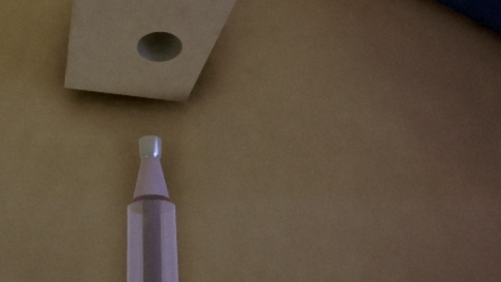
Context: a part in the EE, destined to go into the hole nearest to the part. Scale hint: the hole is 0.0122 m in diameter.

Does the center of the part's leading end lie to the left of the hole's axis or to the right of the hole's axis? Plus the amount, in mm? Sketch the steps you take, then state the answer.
Leading end at [150, 140], hole at [159, 47]
Gap along the axis ≈ 30.3 mm
Pushed straight in, it lands at [149, 40]
Its miss has a component of 10.3 px to the left
Scale that way ≈ 3.75 px/mm
Offset = 10.3 / 3.75 = 2.7 mm
=> Left, 2.7 mm
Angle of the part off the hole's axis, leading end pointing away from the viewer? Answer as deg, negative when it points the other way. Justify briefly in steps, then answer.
If it were straight, the part would be seen about 60° from end-on
It's seen about 64° from end-on
Its rear end leans 64 - 60 = 4° away from the viewer, so its leading end points toward the viewer
=> -4
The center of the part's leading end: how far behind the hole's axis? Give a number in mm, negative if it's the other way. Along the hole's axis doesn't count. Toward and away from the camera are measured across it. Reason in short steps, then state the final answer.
Leading end at [150, 140], hole at [159, 47]
Gap along the axis ≈ 30.3 mm
Pushed straight in, it lands at [149, 40]
Its miss has a component of 6.9 px toward the viewer
Scale that way ≈ 2.51 px/mm
Offset = 6.9 / 2.51 = 2.7 mm
=> -2.7
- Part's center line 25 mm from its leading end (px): [152, 249]
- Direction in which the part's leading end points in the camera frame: [-0.03, -0.88, 0.47]
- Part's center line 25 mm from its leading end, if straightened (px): [151, 247]
